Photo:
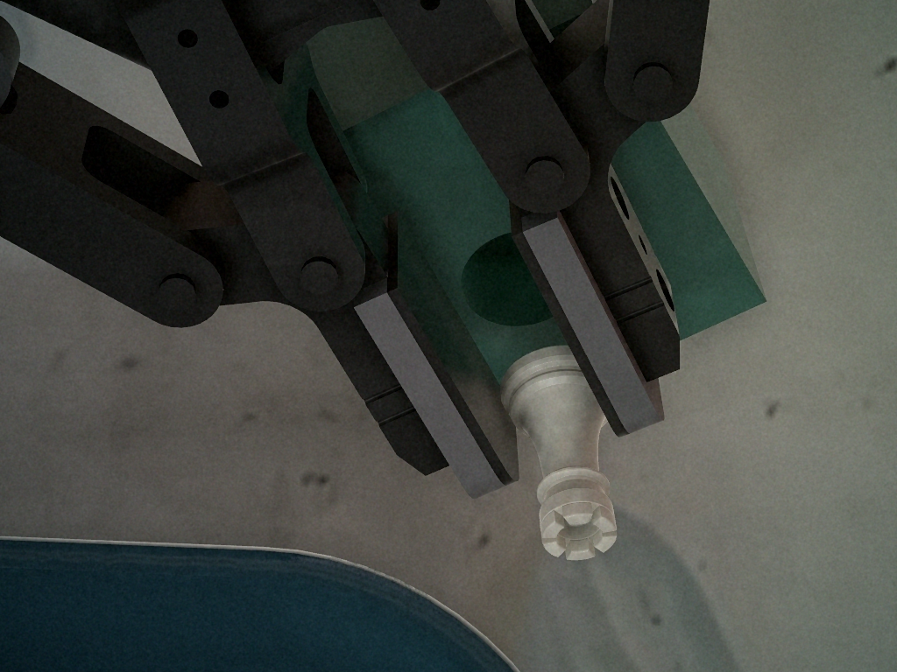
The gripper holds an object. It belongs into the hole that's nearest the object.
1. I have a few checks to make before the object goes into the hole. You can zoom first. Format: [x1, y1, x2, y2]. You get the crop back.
[310, 160, 730, 580]
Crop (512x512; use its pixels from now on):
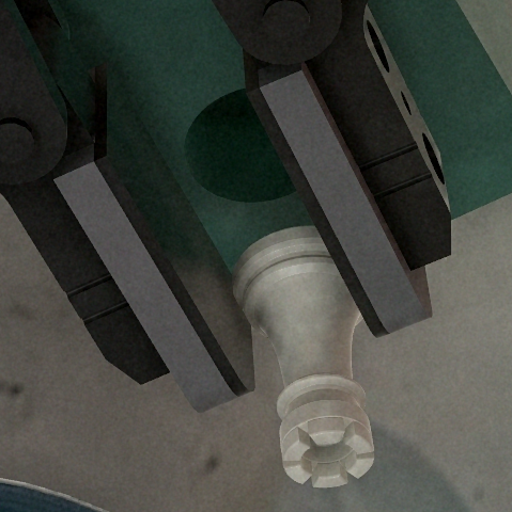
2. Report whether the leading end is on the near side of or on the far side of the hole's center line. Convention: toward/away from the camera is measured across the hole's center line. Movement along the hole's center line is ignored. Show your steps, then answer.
Leading end at [303, 269], hole at [258, 144]
Gap along the axis ≈ 22.2 mm
Pushed straight in, it lands at [279, 152]
Its miss has a component of 11.5 px to the far side
Scale that way ≈ 6.12 px/mm
Offset = 11.5 / 6.12 = 1.9 mm
Final answer: far side
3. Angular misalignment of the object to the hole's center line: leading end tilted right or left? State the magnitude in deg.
right, 3°
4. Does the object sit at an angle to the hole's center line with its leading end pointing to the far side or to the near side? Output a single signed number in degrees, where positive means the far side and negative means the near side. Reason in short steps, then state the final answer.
Leading end at [303, 269]
20 mm back along its center line: [320, 400]
If it were straight, that would be at [327, 385]
The difference has a component of 14.4 px to the far side
At about 6.18 px/mm, that's 14.4 / 6.18 = 2.3 mm
Its tail end leans asin(2.3 / 20) = 7° that way, so its leading end points to the near side
Final answer: -7
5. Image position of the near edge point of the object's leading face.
[293, 222]
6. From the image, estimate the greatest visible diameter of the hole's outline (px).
150 px
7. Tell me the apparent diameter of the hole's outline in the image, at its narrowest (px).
114 px
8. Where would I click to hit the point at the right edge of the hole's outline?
[332, 130]
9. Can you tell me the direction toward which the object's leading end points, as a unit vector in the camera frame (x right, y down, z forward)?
[-0.07, -0.74, 0.67]
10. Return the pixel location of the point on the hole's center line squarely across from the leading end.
[282, 262]
